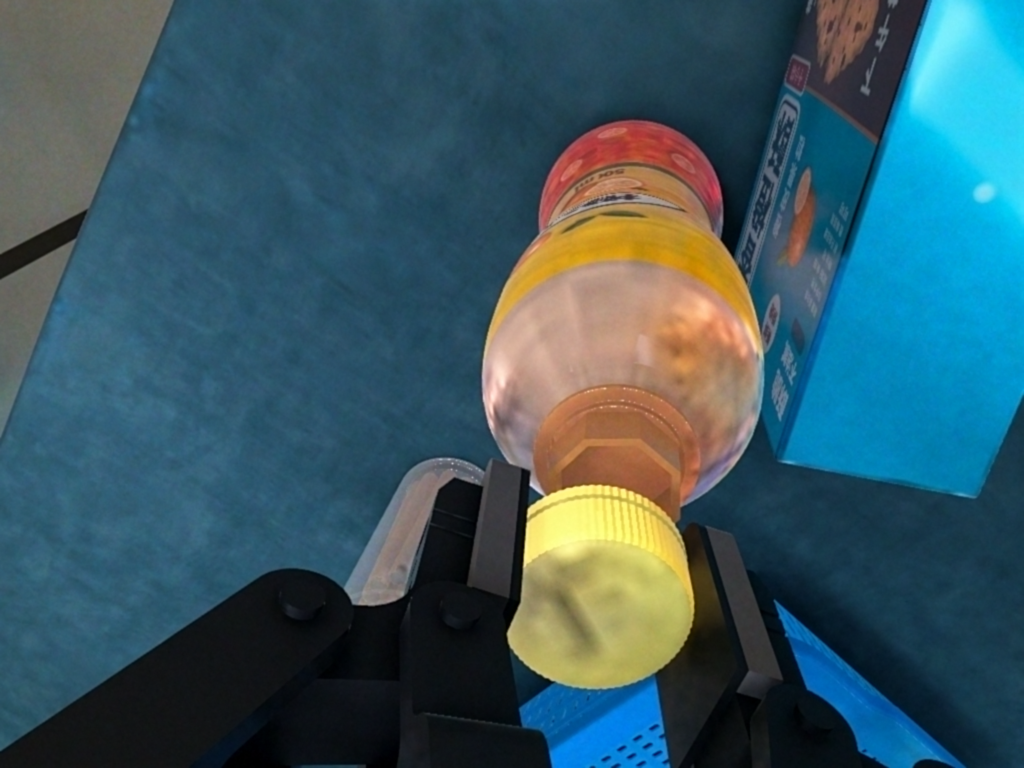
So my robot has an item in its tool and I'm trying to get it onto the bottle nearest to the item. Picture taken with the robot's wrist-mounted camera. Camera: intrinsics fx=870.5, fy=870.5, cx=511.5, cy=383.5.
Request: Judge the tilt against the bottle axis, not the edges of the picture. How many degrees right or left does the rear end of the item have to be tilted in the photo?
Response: 5° left.
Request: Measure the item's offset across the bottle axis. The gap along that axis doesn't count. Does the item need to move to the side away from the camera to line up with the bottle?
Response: No
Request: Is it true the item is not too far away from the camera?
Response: No
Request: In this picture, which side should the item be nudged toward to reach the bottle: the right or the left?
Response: It should be nudged toward the right.
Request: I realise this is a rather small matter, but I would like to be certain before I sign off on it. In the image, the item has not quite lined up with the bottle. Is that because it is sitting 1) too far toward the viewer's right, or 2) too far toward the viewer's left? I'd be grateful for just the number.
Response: 2
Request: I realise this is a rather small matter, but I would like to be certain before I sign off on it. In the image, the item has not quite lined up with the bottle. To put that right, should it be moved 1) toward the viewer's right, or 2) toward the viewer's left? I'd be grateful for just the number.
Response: 1
